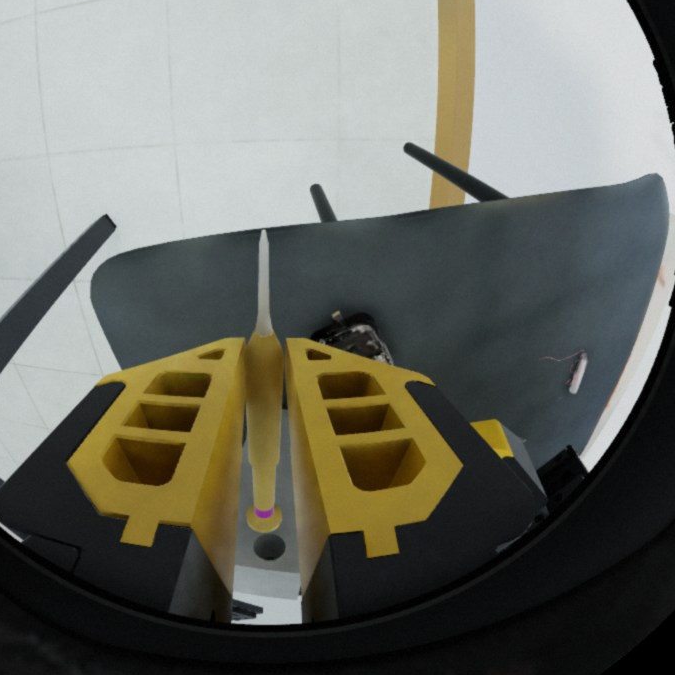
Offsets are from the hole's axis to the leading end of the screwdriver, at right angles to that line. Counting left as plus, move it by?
-2 mm
